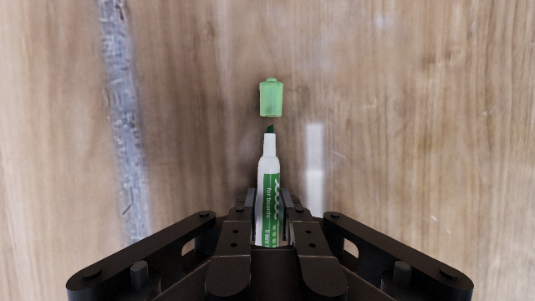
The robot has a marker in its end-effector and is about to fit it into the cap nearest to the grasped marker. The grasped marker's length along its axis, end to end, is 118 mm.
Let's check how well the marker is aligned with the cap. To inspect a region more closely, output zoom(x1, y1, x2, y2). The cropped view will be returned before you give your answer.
zoom(220, 90, 320, 190)
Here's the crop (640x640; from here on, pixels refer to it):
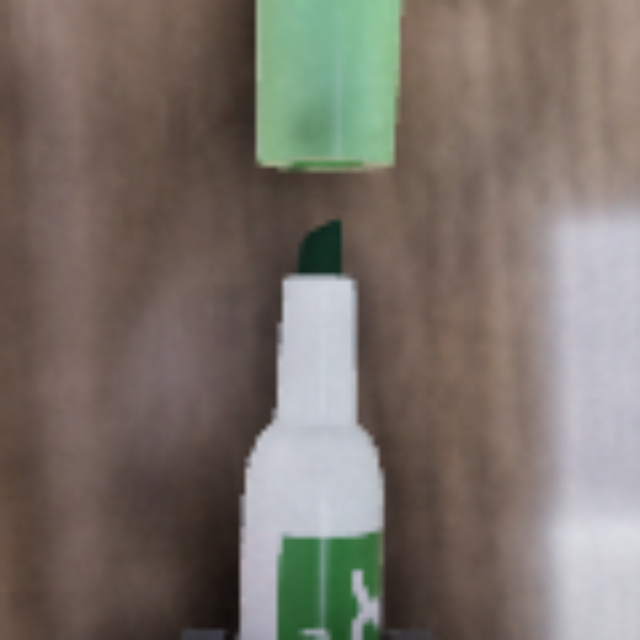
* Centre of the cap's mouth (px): [325, 164]
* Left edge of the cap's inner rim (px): [284, 164]
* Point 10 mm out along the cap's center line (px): [324, 251]
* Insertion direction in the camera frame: [0.01, -1.00, -0.09]
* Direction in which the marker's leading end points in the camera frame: [0.03, -1.00, -0.08]
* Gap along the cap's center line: 6.3 mm
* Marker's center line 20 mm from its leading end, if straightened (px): [325, 393]
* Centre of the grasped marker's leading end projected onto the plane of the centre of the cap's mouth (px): [328, 163]
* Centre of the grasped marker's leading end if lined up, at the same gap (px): [324, 219]
